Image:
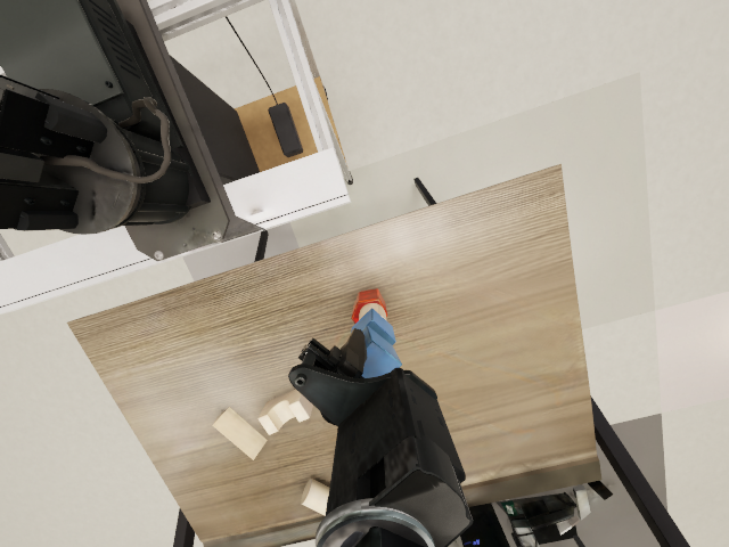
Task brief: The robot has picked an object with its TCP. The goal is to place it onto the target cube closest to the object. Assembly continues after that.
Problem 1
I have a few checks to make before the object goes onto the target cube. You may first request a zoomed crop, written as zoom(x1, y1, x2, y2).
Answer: zoom(310, 290, 430, 410)
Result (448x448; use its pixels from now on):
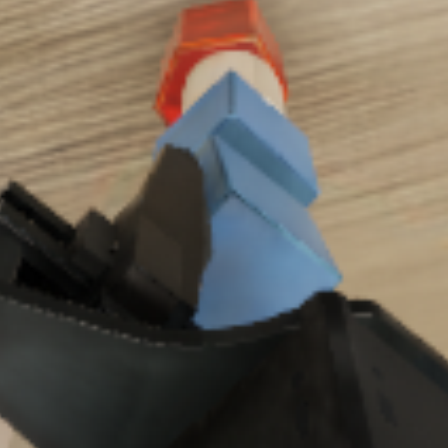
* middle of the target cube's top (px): [232, 197]
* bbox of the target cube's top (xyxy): [142, 112, 323, 278]
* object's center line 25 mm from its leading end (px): [234, 281]
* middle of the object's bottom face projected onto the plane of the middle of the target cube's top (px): [216, 208]
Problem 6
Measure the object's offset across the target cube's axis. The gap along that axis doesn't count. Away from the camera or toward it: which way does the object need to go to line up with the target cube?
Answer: toward
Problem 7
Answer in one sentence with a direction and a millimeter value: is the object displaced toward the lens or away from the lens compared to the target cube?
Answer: It is displaced 2.7 mm away from the lens.
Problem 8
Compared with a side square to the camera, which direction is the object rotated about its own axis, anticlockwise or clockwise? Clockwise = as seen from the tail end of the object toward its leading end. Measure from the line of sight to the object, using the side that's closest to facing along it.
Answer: anticlockwise
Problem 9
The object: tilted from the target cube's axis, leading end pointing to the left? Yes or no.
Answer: yes
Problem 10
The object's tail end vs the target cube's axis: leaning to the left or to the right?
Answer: right
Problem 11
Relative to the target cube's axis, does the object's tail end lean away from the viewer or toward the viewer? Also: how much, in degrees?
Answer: toward, 3 degrees
